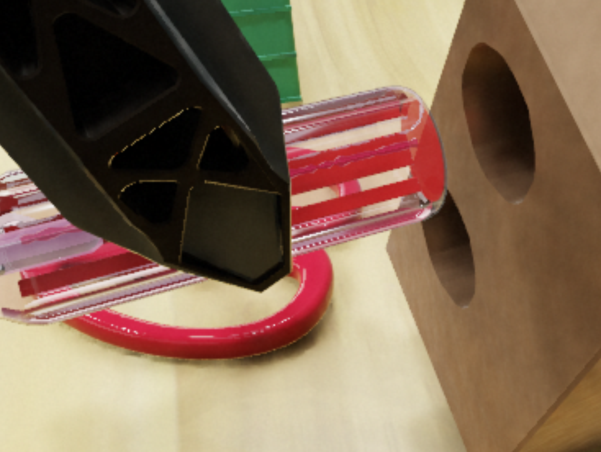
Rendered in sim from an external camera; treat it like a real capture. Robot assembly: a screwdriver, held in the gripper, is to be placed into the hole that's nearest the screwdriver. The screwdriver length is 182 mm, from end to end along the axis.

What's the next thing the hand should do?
It's lined up and straight, so push it straight in.
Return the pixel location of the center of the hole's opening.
[497, 124]
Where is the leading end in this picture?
[426, 148]
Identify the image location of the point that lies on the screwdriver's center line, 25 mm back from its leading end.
[275, 186]
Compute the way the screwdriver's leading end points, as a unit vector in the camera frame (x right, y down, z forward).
[0.89, -0.24, 0.38]
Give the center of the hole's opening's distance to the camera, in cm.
18.2 cm
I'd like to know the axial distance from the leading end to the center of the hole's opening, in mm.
12.3
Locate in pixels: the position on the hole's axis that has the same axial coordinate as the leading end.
[428, 141]
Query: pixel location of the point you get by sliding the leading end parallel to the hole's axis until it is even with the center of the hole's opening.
[495, 130]
